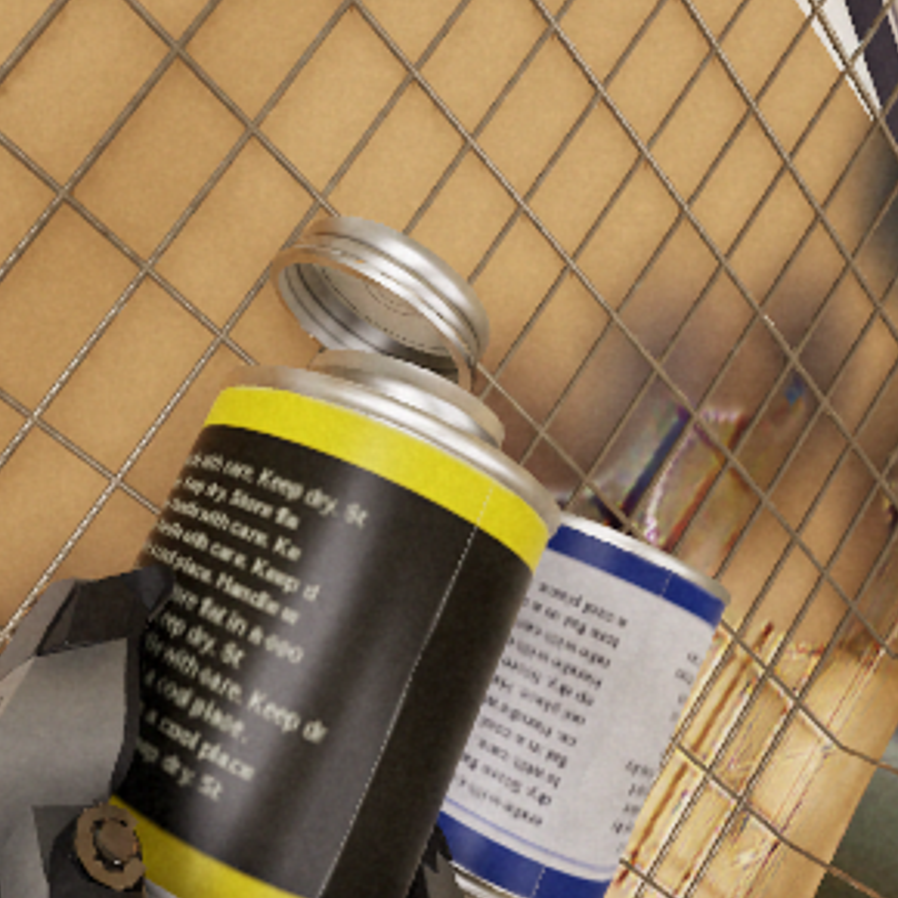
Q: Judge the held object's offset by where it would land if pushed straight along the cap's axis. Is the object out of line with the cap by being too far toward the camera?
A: Yes
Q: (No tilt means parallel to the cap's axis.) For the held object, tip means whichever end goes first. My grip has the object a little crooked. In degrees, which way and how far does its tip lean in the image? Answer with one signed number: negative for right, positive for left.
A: 9°
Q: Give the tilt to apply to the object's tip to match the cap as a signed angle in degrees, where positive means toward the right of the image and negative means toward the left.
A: +9°
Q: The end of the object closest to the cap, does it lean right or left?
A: It leans left.
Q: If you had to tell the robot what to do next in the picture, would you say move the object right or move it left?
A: I'd say move it left.
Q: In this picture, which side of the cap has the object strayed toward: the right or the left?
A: It has strayed toward the right.
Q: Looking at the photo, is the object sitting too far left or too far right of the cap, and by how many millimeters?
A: Too far right, 14.2 mm
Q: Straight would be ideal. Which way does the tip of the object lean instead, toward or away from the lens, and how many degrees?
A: Away from the lens, 2°
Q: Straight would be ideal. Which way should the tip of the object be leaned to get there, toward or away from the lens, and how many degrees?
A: Toward the lens, 2°
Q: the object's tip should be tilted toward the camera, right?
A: yes
